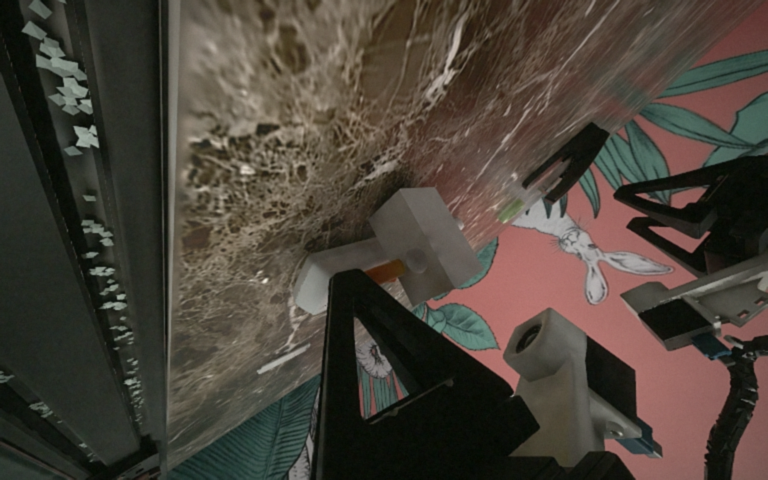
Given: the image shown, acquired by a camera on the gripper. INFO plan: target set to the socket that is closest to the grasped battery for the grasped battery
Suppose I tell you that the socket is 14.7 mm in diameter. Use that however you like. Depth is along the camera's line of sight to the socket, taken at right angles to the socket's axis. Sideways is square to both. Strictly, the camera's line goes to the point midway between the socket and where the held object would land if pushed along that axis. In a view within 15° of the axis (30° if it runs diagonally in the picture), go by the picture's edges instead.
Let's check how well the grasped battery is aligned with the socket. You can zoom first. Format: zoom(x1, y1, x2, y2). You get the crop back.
zoom(370, 210, 470, 310)
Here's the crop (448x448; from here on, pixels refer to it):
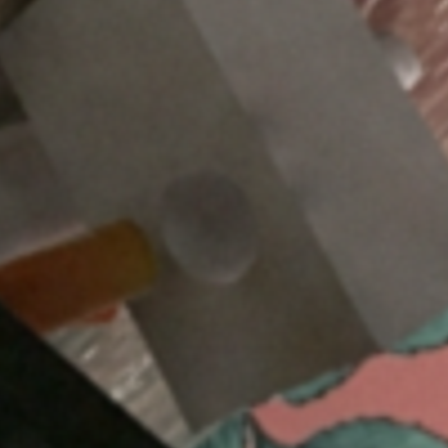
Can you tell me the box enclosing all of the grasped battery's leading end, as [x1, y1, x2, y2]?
[117, 214, 166, 287]
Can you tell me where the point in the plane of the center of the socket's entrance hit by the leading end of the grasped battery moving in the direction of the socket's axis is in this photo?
(149, 247)
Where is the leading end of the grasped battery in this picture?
(141, 251)
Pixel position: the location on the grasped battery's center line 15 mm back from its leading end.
(45, 290)
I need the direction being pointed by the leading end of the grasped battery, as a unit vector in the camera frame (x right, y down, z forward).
[0.81, -0.26, 0.52]
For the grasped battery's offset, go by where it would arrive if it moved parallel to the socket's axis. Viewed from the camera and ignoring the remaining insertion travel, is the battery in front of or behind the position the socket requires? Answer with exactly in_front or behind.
behind
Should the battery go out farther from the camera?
No
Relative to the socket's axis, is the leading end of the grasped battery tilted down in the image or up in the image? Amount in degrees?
0 deg
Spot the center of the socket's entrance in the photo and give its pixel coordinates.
(206, 225)
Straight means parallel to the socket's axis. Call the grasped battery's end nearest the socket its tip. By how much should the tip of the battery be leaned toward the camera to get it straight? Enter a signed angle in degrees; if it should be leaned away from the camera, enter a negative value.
-14°
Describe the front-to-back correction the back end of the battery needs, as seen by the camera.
Leaning toward the camera
